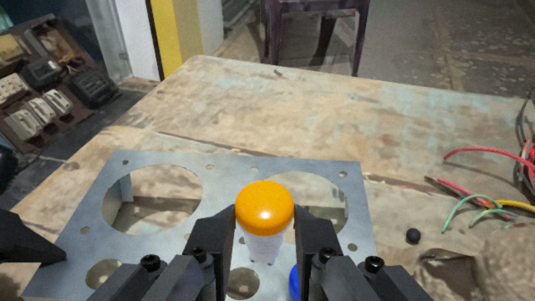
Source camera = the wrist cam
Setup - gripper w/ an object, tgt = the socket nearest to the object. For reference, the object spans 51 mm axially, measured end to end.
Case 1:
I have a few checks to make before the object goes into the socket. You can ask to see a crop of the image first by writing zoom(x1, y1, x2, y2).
zoom(200, 151, 350, 301)
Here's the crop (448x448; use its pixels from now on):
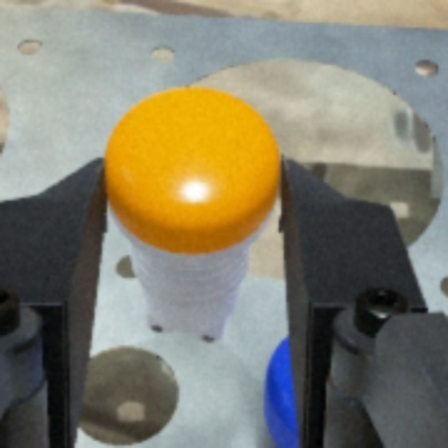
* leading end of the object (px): (189, 313)
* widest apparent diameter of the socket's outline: 111 px
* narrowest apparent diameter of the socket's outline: 99 px
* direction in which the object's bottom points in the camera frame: [-0.02, 0.71, 0.70]
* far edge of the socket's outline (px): (123, 345)
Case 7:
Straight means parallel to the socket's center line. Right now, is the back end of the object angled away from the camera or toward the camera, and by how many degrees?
Toward the camera, 6 degrees
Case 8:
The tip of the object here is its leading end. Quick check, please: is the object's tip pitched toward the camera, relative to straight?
No
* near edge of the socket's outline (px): (124, 446)
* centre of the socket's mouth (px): (123, 394)
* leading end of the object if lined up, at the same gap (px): (118, 322)
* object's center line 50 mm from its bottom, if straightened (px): (188, 116)
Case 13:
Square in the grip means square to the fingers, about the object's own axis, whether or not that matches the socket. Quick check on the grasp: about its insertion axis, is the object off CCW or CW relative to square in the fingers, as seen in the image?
CW
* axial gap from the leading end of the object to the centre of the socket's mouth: 23.0 mm
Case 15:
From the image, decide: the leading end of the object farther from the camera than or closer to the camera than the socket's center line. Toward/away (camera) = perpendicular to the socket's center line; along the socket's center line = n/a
farther
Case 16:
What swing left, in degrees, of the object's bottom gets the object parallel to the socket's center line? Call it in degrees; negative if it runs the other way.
0
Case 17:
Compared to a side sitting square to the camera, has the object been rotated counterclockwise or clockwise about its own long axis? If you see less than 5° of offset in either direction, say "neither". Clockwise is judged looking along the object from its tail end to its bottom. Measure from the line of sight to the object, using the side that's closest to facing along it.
clockwise
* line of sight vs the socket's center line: 32°
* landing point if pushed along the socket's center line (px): (189, 385)
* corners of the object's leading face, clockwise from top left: (159, 279), (231, 293), (220, 348), (145, 334)
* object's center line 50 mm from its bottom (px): (192, 142)
